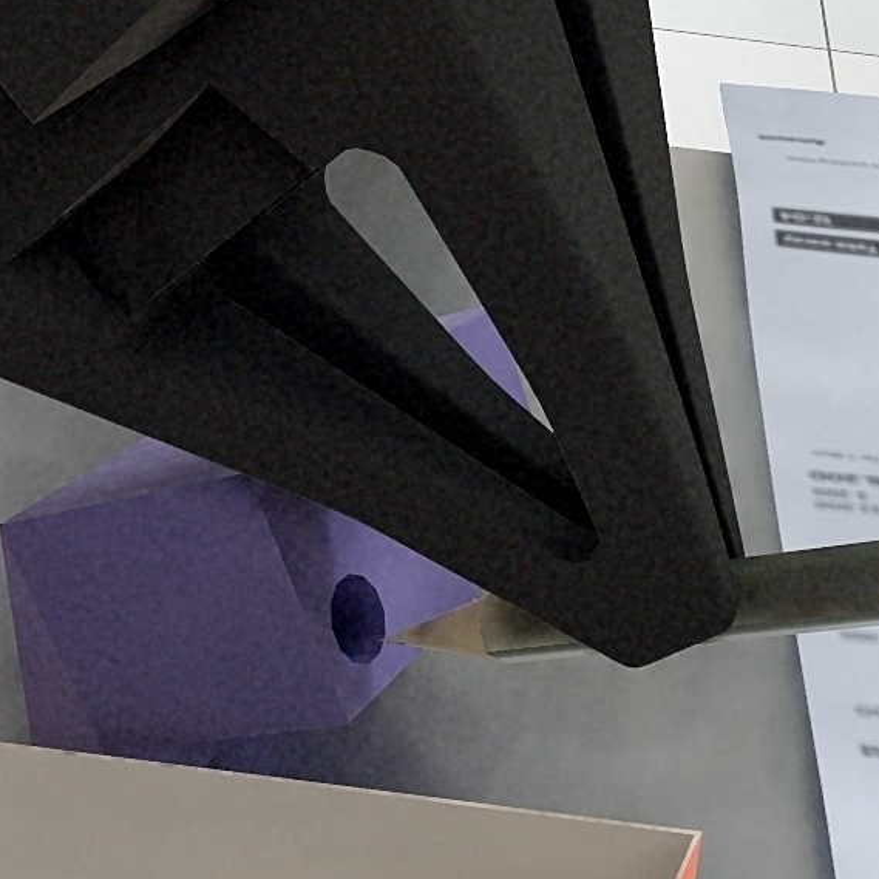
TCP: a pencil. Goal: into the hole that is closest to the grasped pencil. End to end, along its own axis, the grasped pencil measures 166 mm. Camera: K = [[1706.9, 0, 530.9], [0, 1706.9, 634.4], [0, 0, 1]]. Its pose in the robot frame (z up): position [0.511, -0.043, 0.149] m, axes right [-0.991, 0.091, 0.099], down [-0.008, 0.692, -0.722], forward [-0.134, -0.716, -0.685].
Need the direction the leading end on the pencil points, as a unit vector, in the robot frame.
[0.79, -0.37, -0.50]
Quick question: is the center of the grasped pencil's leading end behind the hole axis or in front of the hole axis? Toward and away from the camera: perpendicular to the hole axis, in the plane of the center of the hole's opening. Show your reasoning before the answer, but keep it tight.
Leading end at (379,640), hole at (358,619)
Gap along the axis ≈ 1.1 mm
Pushed straight in, it lands at (371,641)
Its miss has a component of 9.8 px away from the viewer
Scale that way ≈ 5.09 px/mm
Offset = 9.8 / 5.09 = 1.9 mm
So: Behind
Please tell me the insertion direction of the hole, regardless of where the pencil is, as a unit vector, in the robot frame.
[0.78, -0.36, -0.51]
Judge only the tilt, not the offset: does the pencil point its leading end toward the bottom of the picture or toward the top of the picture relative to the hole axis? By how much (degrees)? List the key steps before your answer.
Leading end at (379,640)
50 mm back along its center line: (783,594)
If it were straight, that would be at (781,583)
The difference has a component of 10.4 px toward the bottom of the picture
At about 9.92 px/mm, that's 10.4 / 9.92 = 1.0 mm
Its back end leans asin(1.0 / 50) = 1° that way, so its leading end points toward the top of the picture
So: 1 deg up
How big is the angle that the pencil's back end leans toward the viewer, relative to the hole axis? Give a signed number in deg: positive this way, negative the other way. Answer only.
0
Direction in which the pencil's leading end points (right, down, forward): [-0.86, 0.10, 0.50]
